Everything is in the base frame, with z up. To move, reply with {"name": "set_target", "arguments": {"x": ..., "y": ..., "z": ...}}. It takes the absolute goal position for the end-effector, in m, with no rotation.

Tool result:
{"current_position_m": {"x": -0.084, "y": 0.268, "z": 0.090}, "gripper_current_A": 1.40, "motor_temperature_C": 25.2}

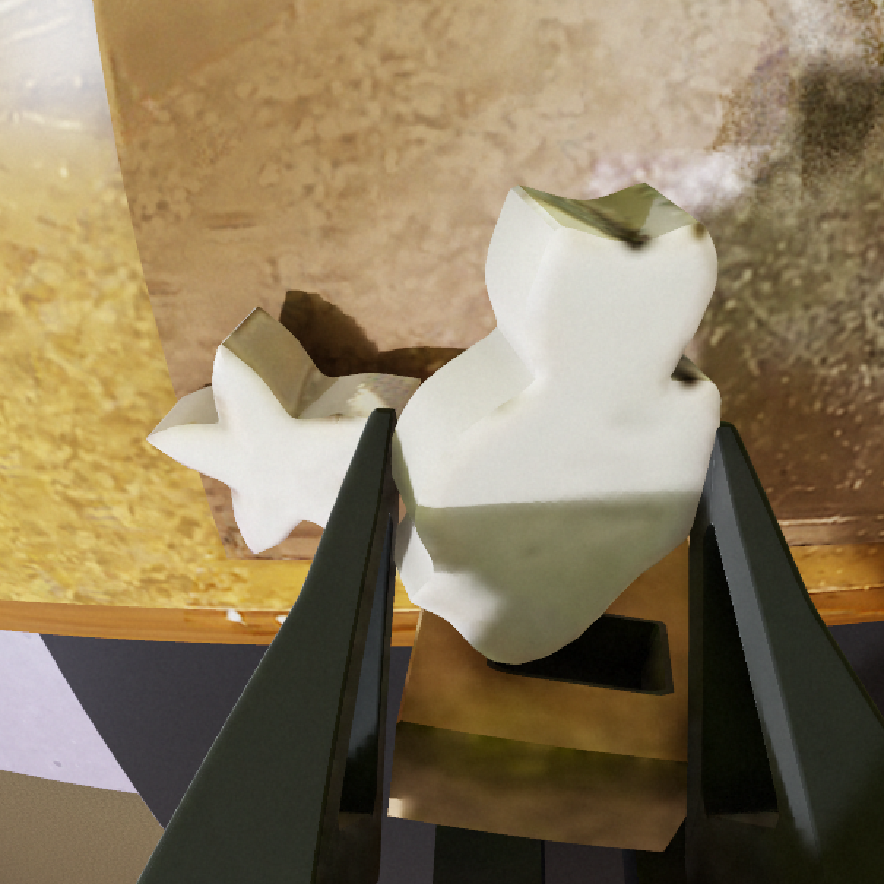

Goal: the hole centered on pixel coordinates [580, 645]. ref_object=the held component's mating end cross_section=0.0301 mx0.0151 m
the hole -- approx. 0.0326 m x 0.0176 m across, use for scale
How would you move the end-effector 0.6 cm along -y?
{"name": "set_target", "arguments": {"x": -0.084, "y": 0.262, "z": 0.090}}
